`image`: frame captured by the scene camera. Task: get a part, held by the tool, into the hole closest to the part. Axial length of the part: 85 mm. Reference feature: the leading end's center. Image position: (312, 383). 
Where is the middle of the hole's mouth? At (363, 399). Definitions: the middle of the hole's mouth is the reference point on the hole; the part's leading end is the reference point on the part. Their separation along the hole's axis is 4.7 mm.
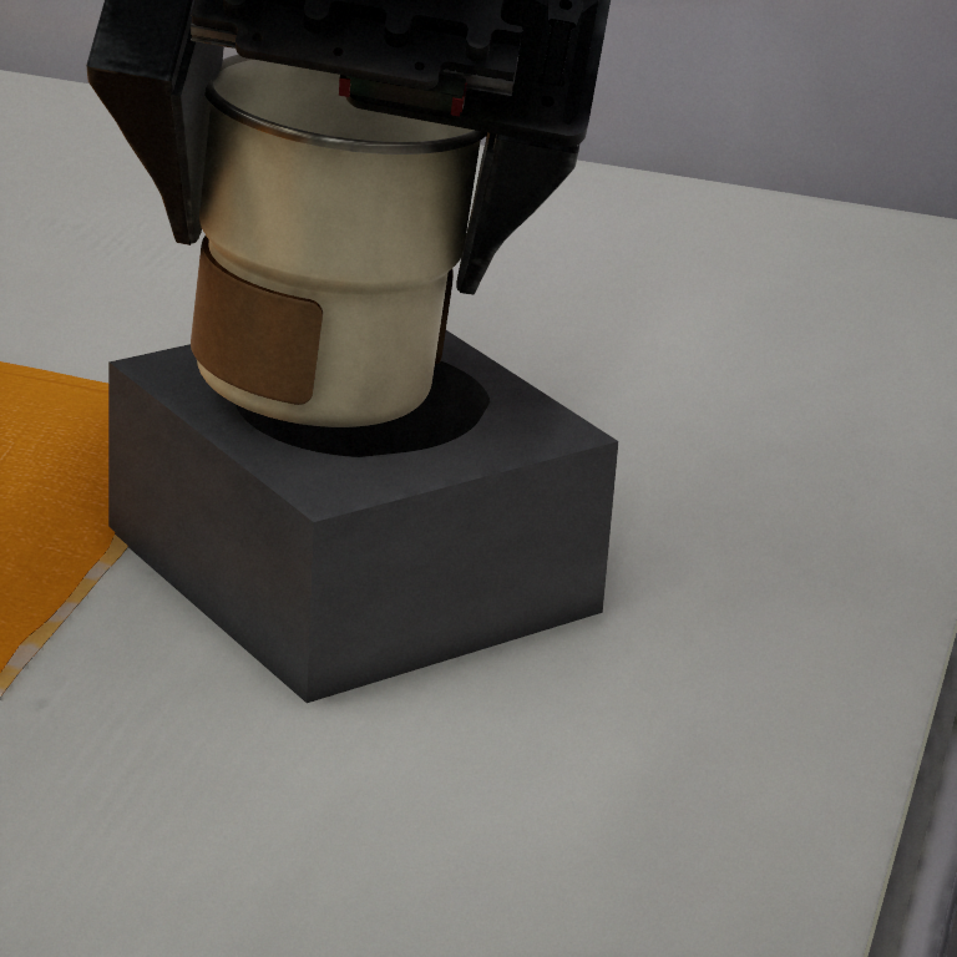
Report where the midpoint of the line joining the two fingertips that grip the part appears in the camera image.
(333, 227)

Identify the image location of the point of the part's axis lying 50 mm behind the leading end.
(334, 215)

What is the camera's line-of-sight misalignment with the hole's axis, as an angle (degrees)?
64°

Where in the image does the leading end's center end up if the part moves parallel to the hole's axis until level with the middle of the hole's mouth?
(311, 398)

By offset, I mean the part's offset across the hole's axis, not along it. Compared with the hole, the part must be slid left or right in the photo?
Right

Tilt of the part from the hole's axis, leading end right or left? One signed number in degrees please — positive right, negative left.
-5

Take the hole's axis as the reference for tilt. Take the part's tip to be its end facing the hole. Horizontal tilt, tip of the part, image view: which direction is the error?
Left

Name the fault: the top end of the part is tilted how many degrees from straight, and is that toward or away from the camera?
2 degrees away from the camera
